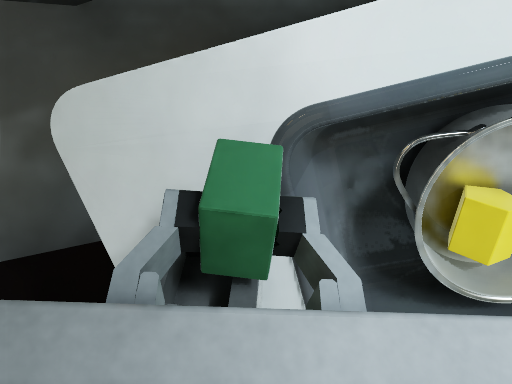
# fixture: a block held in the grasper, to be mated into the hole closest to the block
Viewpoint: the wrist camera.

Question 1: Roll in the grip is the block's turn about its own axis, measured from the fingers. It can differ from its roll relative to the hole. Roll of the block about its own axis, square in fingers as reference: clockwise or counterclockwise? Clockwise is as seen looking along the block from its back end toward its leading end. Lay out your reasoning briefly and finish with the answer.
Across its leading end, its midline runs from (209, 235) to (271, 243)
Square in the fingers, that would run from (208, 238) to (271, 240)
So it's rolled about 6° clockwise
=> Clockwise
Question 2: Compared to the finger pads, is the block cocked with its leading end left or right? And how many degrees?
Right, 1 degree
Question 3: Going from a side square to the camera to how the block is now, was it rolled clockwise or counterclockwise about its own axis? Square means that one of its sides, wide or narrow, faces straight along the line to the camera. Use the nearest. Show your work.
Across its leading end, its midline runs from (209, 235) to (271, 243)
Square to the camera, that would run from (208, 237) to (271, 241)
So it's rolled about 4° clockwise
=> Clockwise
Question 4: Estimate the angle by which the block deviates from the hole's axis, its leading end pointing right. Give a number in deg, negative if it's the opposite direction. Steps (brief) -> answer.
Leading end at (240, 239)
30 mm back along its center line: (243, 187)
If it were straight, that would be at (239, 187)
The difference has a component of 4.3 px right
At about 2.75 px/mm, that's 4.3 / 2.75 = 1.6 mm
Its back end leans asin(1.6 / 30) = 3° that way, so its leading end points left
=> -3
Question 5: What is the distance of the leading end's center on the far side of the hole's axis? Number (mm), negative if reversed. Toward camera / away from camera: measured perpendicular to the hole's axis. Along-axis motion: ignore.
1.3
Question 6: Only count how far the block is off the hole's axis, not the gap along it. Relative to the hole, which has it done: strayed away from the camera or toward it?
away
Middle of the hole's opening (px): (202, 264)
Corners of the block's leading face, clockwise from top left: (216, 203), (273, 210), (267, 281), (200, 273)
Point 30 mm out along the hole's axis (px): (196, 218)
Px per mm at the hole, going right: 2.3
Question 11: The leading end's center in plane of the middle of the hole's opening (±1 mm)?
No
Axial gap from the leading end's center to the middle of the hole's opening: 13.7 mm
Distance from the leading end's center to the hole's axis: 16.6 mm
